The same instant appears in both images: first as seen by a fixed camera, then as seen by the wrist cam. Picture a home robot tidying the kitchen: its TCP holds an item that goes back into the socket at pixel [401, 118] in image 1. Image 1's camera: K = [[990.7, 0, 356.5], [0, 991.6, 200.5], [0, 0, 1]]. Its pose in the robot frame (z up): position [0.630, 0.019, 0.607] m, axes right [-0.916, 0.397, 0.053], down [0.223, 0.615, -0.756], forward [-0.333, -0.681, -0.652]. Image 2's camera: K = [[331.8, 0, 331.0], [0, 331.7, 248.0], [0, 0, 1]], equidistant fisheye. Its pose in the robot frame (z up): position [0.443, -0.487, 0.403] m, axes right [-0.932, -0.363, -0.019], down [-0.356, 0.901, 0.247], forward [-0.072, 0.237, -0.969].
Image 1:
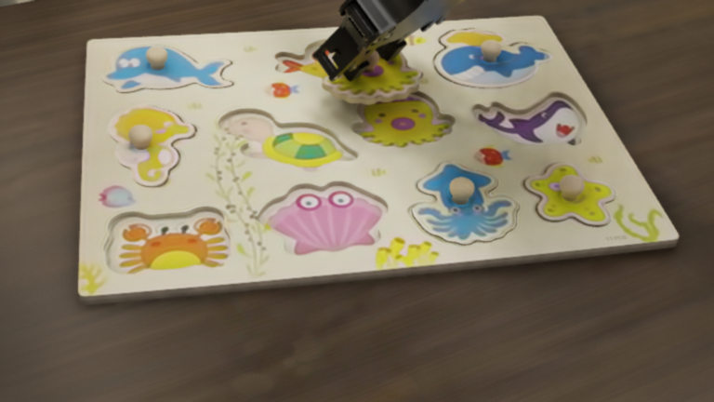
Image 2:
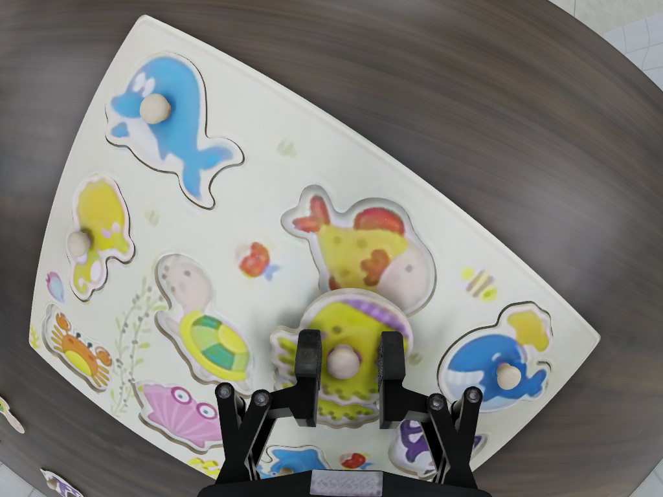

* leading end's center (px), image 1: [370, 75]
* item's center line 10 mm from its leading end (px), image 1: [371, 62]
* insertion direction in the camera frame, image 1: [-0.05, 0.76, 0.65]
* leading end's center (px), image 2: [342, 353]
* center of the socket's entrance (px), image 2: [335, 389]
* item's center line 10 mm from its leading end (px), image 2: [342, 368]
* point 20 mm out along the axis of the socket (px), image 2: [335, 416]
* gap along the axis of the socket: 13 mm
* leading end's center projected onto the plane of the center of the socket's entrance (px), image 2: [342, 338]
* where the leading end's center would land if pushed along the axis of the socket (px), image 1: [368, 93]
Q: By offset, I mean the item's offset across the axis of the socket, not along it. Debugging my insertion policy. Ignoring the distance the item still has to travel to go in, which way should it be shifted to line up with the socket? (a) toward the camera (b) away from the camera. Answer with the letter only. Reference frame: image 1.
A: a
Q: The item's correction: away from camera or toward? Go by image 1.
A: Toward the camera.
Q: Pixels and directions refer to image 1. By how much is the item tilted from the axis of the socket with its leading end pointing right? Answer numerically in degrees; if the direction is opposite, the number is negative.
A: -1
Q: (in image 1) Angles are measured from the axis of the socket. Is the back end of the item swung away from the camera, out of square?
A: No
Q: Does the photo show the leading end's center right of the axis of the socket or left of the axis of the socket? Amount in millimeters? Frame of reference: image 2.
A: 3 mm right
